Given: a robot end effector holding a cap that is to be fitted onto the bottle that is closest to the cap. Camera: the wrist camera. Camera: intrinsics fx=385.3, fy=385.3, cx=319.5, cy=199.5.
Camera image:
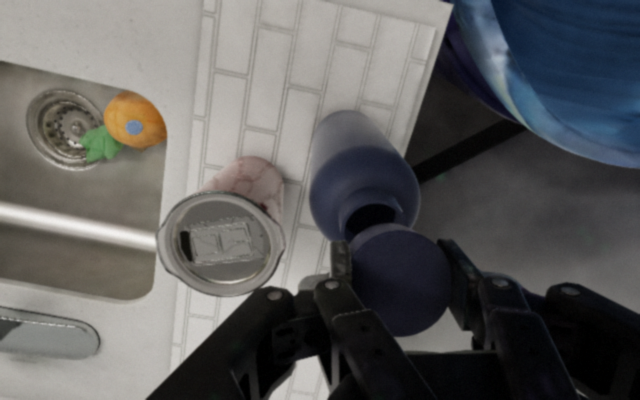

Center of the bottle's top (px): x=374, y=231
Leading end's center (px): x=387, y=268
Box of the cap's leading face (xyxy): [341, 222, 433, 314]
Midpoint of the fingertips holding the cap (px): x=389, y=258
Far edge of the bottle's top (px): x=383, y=259
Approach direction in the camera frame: [-0.01, -0.36, 0.93]
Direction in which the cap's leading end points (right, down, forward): [0.00, -0.05, 1.00]
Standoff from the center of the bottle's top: 34.2 mm
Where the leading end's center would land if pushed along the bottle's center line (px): x=376, y=235
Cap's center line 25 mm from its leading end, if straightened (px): x=398, y=301

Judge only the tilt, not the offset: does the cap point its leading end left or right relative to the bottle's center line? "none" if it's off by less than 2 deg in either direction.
Left

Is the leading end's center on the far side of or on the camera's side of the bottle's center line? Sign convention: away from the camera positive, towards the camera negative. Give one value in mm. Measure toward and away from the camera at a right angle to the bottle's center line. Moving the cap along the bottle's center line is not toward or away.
2.8

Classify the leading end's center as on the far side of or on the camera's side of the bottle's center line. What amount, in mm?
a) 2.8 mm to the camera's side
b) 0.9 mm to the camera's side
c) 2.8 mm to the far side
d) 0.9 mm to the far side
c

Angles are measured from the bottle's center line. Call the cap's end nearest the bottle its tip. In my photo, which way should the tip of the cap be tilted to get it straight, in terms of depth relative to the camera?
Toward the camera

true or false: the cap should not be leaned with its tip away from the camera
true
